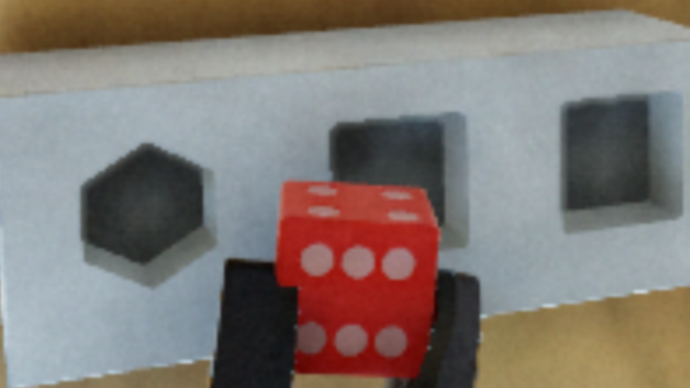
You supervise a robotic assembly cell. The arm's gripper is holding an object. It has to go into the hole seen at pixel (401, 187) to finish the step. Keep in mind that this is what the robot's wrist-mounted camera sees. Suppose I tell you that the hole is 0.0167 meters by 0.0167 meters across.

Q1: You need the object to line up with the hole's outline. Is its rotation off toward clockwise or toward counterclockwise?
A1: It's off toward clockwise.

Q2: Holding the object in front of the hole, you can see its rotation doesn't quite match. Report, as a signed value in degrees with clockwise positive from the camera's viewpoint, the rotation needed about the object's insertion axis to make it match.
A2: -7 degrees

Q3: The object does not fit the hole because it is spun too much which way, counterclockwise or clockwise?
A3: clockwise

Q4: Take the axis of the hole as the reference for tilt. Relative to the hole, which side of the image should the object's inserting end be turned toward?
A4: Left

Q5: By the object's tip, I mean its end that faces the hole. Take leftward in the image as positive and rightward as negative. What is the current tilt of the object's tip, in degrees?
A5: -13°

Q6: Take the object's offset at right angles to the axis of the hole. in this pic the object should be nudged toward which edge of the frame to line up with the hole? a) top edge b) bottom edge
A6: a

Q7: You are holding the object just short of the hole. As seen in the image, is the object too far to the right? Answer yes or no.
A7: No

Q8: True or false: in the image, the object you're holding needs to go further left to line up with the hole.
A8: False

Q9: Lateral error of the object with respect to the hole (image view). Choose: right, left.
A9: Left
